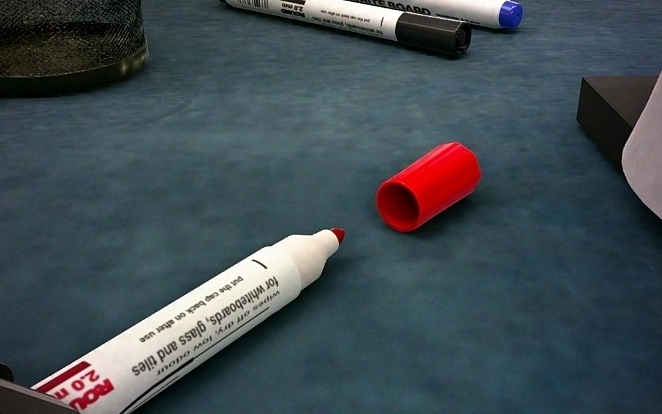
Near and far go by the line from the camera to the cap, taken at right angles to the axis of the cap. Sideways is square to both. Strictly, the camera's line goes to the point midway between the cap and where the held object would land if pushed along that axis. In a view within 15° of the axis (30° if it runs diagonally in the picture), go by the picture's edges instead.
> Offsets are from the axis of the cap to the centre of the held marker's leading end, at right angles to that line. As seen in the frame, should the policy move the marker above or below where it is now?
Below
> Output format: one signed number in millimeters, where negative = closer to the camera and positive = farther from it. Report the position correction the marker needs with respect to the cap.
-5
